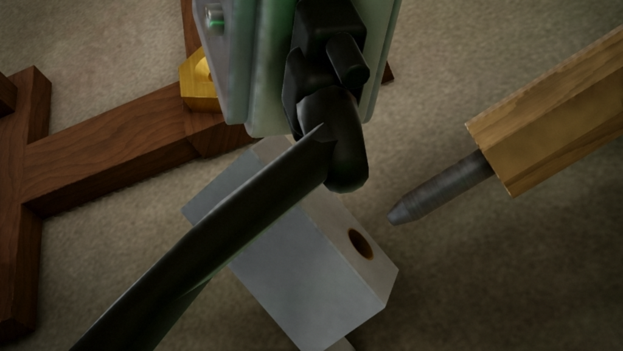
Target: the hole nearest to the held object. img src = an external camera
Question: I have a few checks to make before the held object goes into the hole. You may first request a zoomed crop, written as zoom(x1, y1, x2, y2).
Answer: zoom(290, 110, 470, 290)
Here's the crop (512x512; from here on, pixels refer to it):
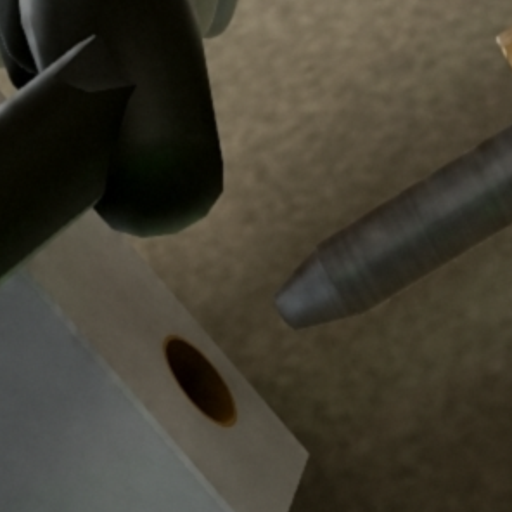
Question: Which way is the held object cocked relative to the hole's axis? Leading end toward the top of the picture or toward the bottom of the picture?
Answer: Up
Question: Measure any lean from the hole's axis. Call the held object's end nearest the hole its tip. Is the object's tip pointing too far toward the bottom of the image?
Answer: No
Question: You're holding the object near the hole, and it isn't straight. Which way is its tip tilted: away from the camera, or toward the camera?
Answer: toward
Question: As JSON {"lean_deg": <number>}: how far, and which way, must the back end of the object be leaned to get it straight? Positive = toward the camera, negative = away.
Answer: {"lean_deg": 9.0}
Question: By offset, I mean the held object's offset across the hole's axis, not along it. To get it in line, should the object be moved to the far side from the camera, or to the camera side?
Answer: To the far side from the camera, 5.7 mm.
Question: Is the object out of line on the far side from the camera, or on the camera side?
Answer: On the camera side, 5.7 mm.
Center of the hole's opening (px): (200, 380)
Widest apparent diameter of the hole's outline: 101 px
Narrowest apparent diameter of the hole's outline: 37 px
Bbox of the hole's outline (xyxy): [166, 339, 233, 422]
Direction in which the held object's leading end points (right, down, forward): [-0.82, 0.53, 0.23]
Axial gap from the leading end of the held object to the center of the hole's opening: 13.2 mm
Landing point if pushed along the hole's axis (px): (180, 391)
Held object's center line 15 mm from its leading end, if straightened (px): (405, 221)
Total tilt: 10.5°
